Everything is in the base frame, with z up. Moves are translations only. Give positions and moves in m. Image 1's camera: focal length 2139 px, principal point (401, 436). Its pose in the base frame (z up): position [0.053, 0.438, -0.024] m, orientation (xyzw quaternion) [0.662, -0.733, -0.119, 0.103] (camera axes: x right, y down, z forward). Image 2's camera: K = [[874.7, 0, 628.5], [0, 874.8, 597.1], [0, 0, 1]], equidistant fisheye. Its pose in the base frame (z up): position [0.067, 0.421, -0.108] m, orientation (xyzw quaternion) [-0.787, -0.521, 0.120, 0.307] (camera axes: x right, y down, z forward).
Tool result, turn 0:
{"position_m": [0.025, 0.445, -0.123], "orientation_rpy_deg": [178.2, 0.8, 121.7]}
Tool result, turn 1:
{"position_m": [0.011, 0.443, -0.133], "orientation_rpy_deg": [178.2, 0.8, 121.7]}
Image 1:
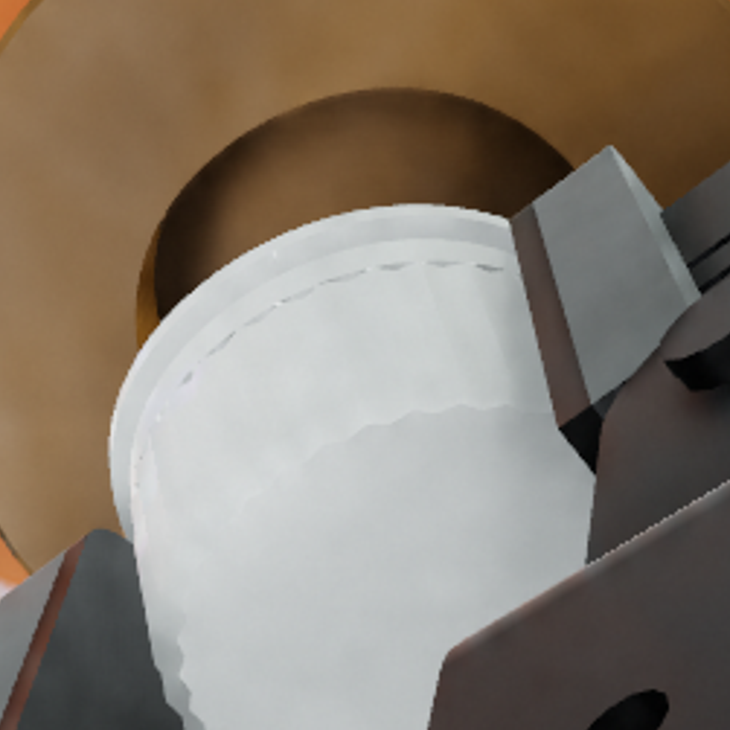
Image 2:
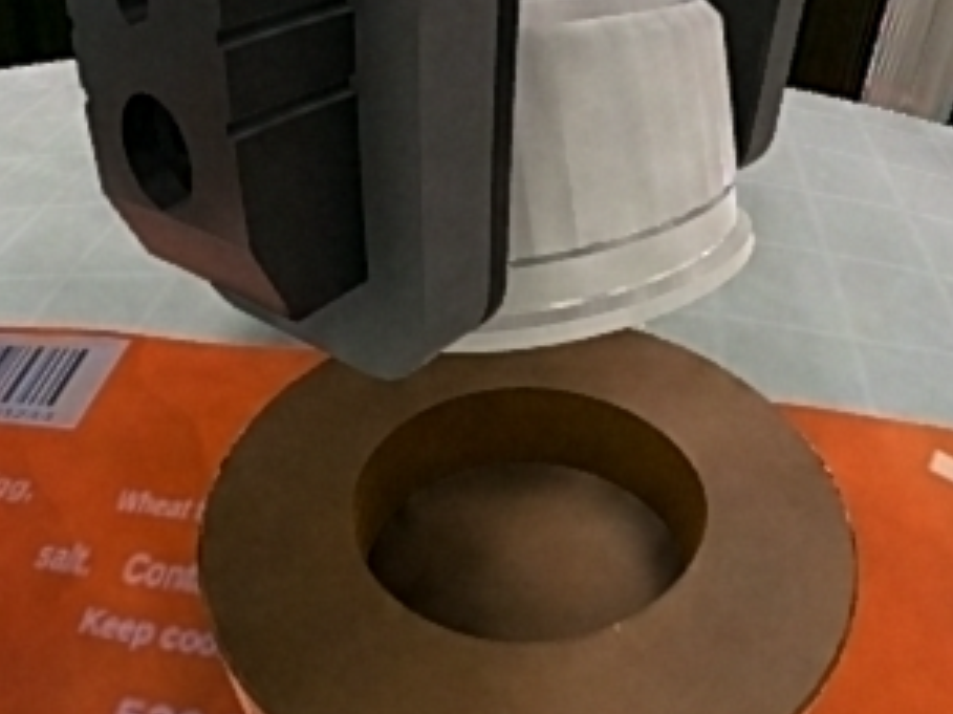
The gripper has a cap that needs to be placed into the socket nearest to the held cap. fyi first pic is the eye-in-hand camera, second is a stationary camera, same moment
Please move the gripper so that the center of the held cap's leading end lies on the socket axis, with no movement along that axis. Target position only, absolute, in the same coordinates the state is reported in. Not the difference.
[0.011, 0.443, -0.133]

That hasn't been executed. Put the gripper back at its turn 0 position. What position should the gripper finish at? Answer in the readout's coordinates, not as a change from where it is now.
[0.025, 0.445, -0.123]
